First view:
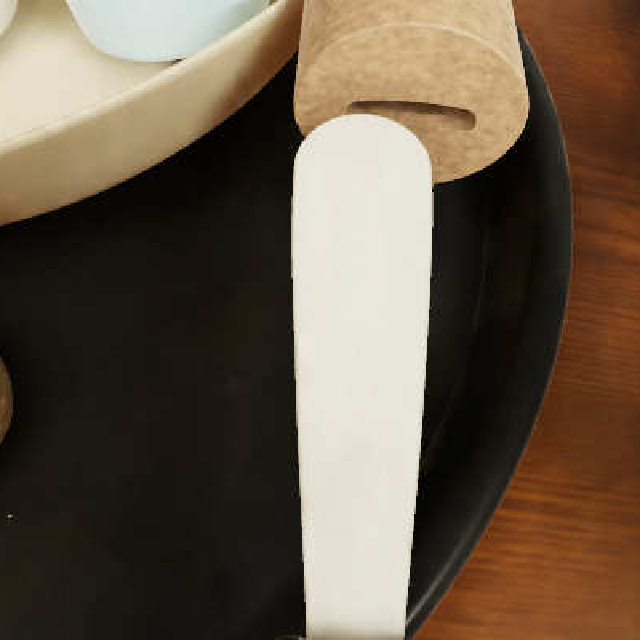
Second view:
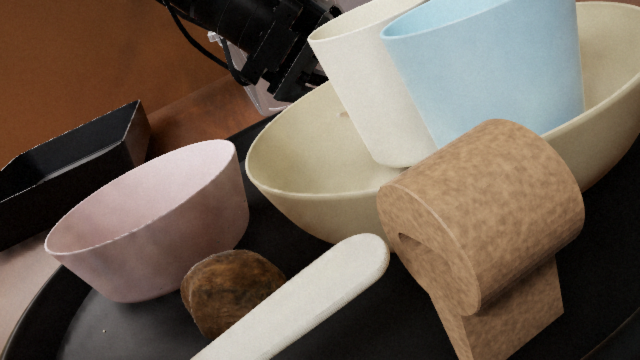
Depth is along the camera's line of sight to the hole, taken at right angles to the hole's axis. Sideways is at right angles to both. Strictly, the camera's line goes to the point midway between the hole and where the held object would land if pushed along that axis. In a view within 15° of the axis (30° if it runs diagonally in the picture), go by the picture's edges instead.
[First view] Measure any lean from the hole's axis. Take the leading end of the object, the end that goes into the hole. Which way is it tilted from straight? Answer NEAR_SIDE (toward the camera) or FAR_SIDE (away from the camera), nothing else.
NEAR_SIDE

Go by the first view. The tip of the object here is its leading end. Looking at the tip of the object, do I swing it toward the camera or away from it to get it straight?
Away

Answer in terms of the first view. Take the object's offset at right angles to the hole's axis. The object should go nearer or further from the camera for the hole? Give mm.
Further, 6 mm.

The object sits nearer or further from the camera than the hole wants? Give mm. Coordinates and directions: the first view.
Nearer, 6 mm.

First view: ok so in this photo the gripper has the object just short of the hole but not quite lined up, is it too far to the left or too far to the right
too far to the left
